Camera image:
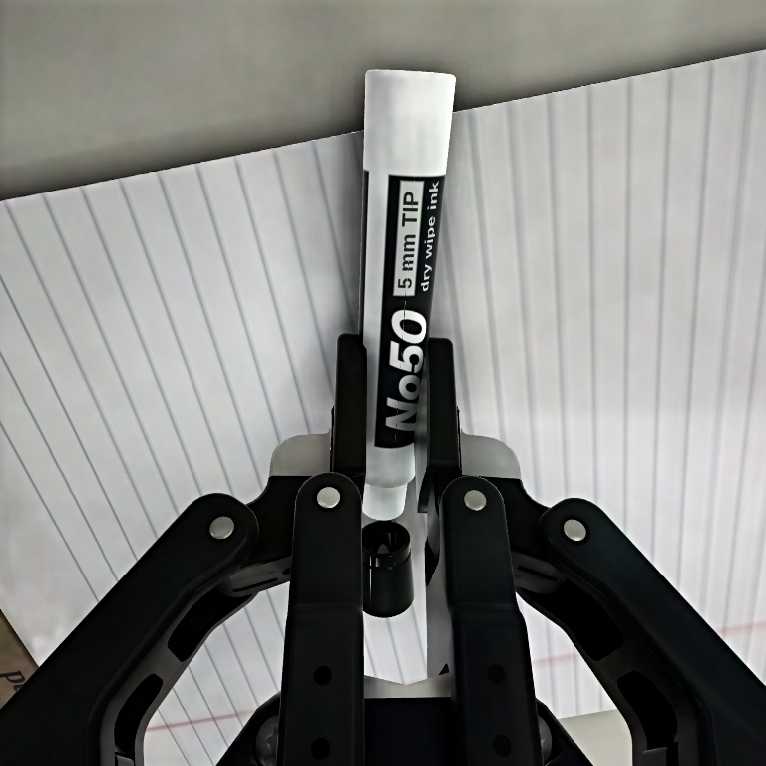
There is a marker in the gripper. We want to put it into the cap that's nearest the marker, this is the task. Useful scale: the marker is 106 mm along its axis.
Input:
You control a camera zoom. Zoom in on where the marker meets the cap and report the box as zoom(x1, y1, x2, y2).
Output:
zoom(290, 350, 520, 580)
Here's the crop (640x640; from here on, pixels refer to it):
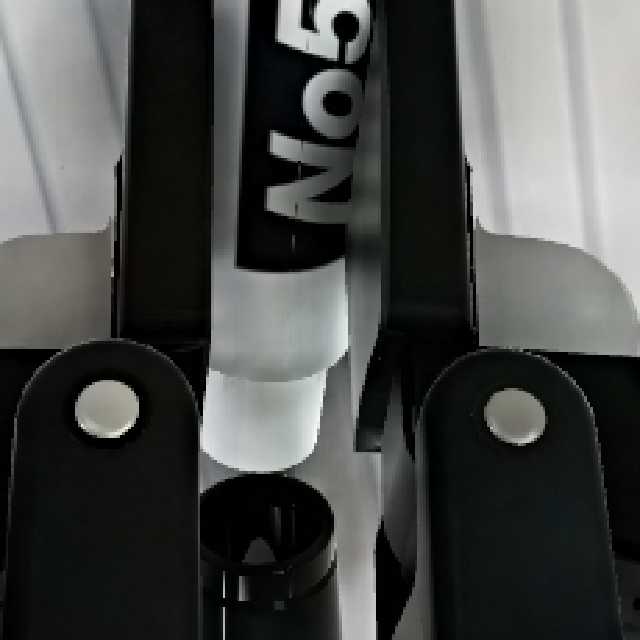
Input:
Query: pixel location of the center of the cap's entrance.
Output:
(259, 519)
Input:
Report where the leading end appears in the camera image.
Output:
(257, 432)
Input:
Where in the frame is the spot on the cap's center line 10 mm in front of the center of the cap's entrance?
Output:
(256, 442)
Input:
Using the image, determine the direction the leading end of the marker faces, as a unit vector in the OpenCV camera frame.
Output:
[-0.05, 0.89, 0.45]
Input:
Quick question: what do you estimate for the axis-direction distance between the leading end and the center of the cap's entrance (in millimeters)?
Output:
10.9 mm
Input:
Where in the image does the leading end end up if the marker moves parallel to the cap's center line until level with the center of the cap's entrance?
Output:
(259, 517)
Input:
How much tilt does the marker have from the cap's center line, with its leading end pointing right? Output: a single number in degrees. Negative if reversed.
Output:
-4
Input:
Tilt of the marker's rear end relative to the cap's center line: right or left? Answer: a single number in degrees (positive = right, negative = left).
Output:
4
